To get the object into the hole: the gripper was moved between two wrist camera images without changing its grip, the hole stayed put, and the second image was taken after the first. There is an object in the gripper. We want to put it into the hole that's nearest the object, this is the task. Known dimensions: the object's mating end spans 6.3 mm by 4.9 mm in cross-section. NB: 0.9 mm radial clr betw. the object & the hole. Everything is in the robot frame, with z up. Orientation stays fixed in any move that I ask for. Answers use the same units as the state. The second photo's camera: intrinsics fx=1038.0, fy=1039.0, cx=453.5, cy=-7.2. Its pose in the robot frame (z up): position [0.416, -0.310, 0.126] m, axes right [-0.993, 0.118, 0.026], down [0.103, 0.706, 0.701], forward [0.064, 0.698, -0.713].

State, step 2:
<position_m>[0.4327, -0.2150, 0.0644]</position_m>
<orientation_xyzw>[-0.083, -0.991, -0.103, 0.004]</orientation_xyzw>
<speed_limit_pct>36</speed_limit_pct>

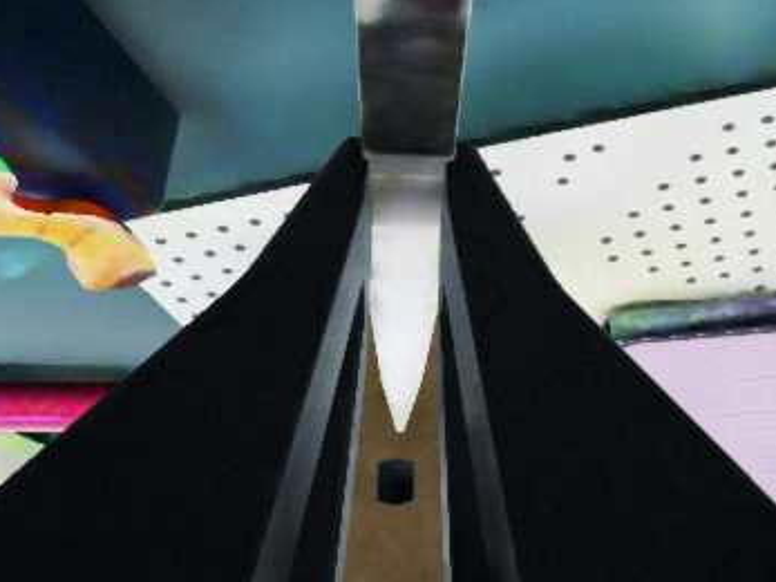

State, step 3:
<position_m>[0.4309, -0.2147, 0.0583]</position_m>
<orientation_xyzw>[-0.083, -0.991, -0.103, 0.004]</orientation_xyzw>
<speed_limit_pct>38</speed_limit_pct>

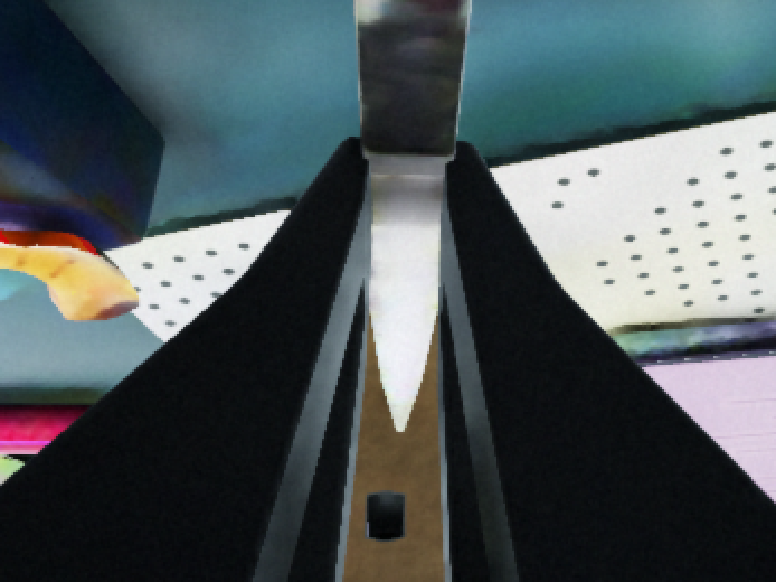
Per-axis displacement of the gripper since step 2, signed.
[-0.0018, 0.0003, -0.0061]
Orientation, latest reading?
[-0.083, -0.991, -0.103, 0.004]
